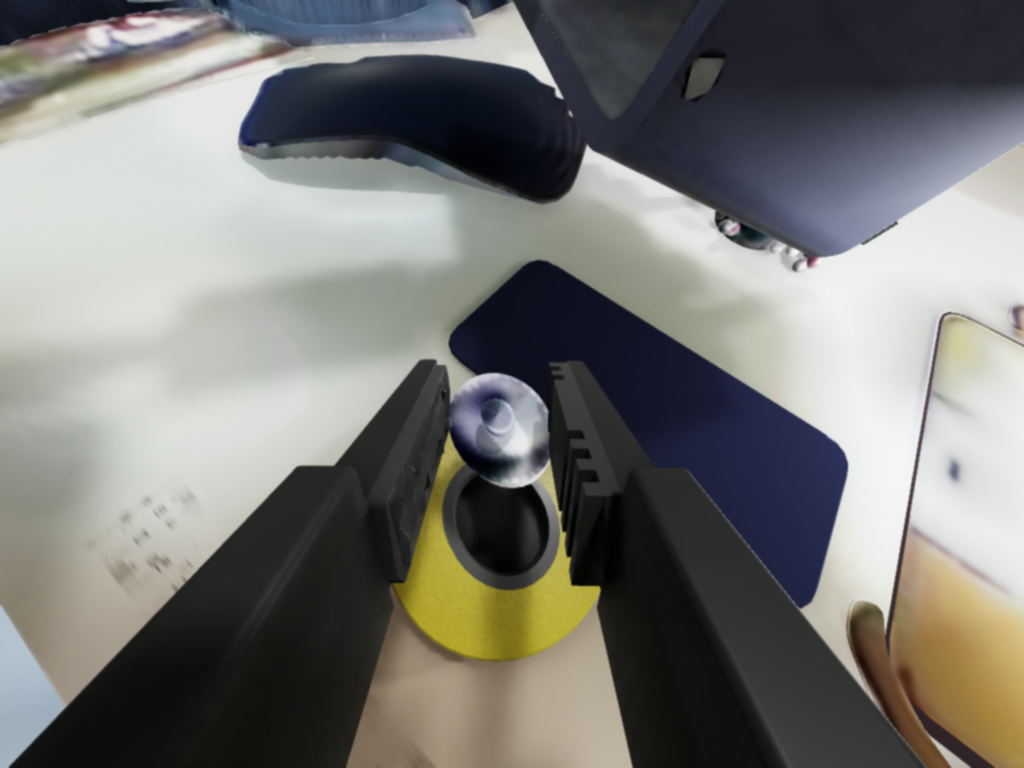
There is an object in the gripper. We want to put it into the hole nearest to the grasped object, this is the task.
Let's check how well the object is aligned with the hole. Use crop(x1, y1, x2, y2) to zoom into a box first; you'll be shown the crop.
crop(360, 330, 700, 670)
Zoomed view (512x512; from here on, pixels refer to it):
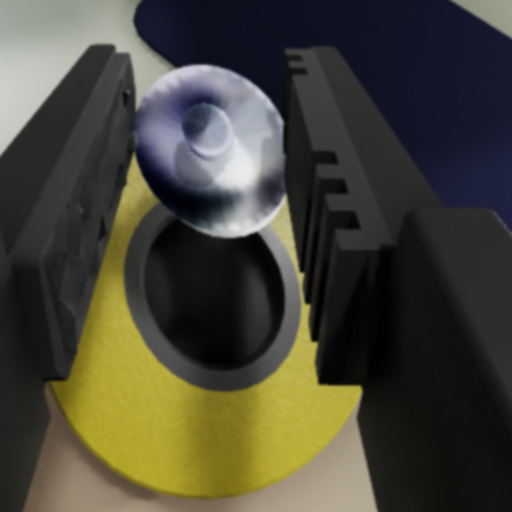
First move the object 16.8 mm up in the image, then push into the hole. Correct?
No. That move goes the wrong way. Tilt the object's tail end 4.9° right and 6.7° up in the image, pivoting on its leading end. Shift the object 16.8 mm down in the image. Then push it straight in.
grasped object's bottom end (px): (216, 158)
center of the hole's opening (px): (212, 282)
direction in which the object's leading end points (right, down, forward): [0.00, 0.32, 0.95]
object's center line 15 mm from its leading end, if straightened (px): (223, 126)
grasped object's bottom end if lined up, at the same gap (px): (222, 274)
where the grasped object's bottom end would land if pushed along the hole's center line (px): (209, 194)
